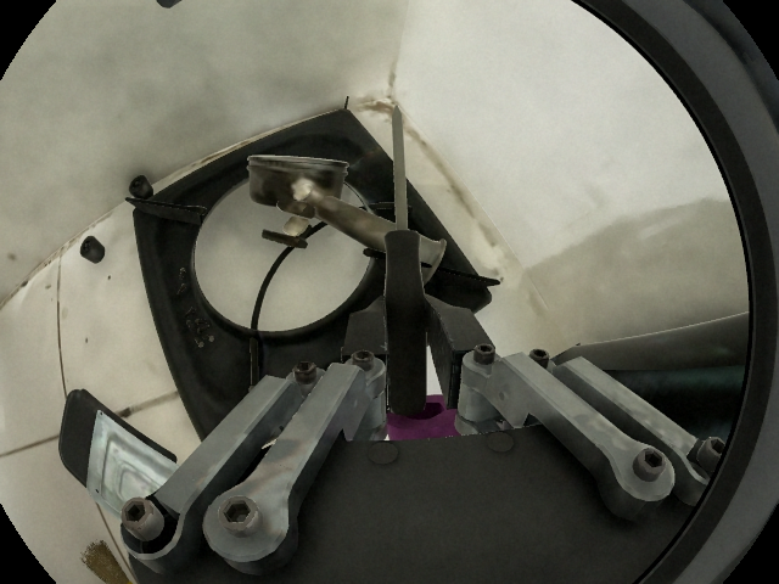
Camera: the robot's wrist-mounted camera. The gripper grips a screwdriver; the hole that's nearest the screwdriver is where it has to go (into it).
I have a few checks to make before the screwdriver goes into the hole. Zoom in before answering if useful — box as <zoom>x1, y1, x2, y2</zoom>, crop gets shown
<zoom>320, 300, 520, 500</zoom>
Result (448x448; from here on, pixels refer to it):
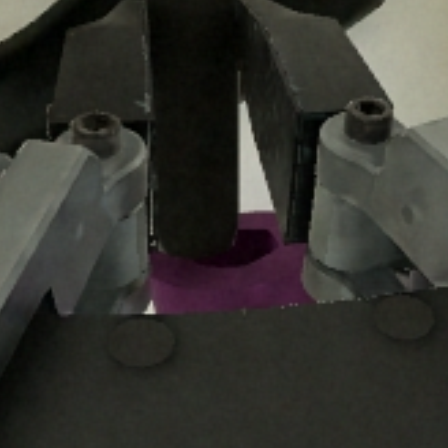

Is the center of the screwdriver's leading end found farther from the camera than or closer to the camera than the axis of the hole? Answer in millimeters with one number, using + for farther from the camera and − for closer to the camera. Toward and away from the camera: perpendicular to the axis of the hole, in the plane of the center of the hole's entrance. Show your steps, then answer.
Leading end at x=194, y=247, hole at x=234, y=246
Gap along the axis ≈ 2.9 mm
Pushed straight in, it lands at x=196, y=259
Its miss has a component of 6.3 px closer to the camera
Scale that way ≈ 2.03 px/mm
Offset = 6.3 / 2.03 = 3.1 mm
Answer: -3.1

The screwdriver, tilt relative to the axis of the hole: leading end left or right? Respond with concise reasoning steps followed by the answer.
Leading end at x=194, y=247
30 mm back along its center line: x=191, y=107
If it were straight, that would be at x=170, y=109
The difference has a component of 21.4 px right
At about 5.16 px/mm, that's 21.4 / 5.16 = 4.1 mm
Its back end leans asin(4.1 / 30) = 8° that way, so its leading end points left
Answer: left

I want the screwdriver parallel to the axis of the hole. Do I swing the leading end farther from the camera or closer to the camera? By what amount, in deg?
1° closer
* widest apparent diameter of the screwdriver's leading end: 80 px
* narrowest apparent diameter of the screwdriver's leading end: 34 px
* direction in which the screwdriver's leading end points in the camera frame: [0.03, 1.00, 0.06]
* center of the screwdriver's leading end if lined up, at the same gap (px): x=232, y=234
